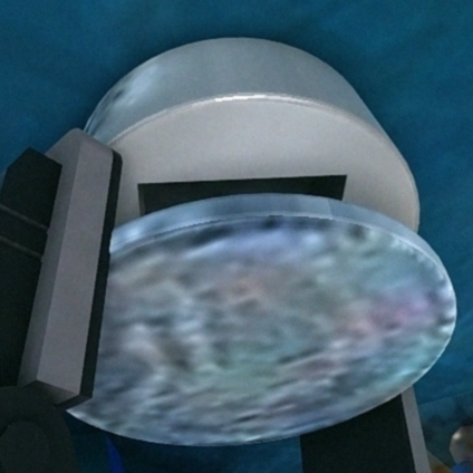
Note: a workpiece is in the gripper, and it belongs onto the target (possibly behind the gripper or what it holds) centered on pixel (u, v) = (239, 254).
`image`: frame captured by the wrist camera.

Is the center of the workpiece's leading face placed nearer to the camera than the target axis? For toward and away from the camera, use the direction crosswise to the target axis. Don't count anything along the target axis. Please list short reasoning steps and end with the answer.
Leading end at (239, 334), target at (239, 254)
Gap along the axis ≈ 12.2 mm
Pushed straight on, it lands at (231, 278)
Its miss has a component of 22.4 px further from the camera
Scale that way ≈ 4.05 px/mm
Offset = 22.4 / 4.05 = 5.5 mm
Answer: no
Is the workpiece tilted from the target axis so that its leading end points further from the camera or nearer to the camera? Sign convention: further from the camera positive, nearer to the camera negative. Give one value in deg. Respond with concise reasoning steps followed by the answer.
If it were straight, the workpiece would be seen about 53° from end-on
It's seen about 58° from end-on
Its tail end leans 58 - 53 = 5° further from the camera, so its leading end points nearer to the camera
Answer: -5
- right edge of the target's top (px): (422, 226)
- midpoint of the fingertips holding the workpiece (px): (225, 266)
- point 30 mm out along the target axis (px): (265, 414)
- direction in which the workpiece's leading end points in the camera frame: [-0.07, -0.74, 0.67]
